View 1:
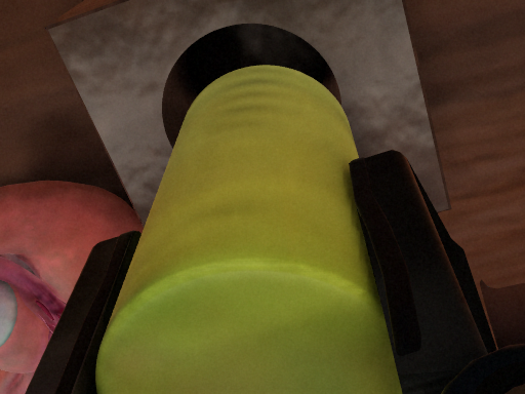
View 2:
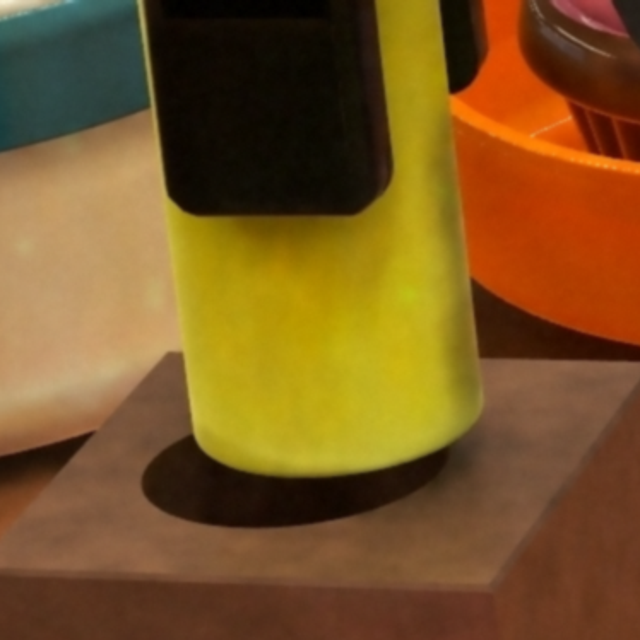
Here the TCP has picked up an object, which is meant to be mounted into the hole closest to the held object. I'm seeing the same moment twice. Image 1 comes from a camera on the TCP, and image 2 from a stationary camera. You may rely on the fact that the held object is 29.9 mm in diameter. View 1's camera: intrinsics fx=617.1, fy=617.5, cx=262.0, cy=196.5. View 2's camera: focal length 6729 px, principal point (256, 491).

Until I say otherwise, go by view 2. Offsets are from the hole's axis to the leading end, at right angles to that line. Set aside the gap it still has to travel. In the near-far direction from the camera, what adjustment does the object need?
Move it farther from the camera.
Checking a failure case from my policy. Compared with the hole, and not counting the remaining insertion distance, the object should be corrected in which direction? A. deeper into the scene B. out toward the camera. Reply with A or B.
A
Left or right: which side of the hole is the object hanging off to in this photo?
right
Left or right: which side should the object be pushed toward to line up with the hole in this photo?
left
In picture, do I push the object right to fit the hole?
No
